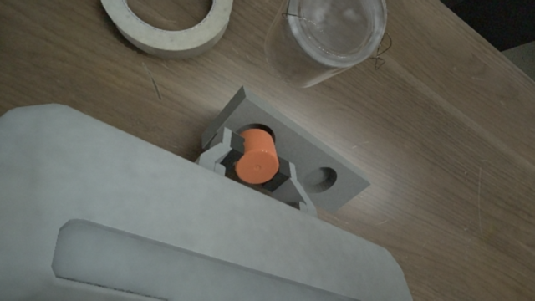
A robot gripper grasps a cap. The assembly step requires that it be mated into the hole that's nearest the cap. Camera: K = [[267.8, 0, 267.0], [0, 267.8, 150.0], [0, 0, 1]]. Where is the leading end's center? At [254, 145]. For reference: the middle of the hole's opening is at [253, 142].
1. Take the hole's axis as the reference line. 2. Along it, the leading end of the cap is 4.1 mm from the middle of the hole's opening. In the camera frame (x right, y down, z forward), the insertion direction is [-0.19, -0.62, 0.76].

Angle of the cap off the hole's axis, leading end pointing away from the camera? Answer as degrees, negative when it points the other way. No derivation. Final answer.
5
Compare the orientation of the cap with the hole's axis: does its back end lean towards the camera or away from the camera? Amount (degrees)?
towards, 5°
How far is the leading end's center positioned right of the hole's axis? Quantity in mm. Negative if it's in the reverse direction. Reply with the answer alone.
-0.2
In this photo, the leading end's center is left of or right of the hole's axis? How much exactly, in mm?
left, 0.2 mm
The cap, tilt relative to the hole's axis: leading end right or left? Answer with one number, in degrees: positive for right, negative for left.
3
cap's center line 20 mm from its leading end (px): [256, 163]
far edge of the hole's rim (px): [257, 158]
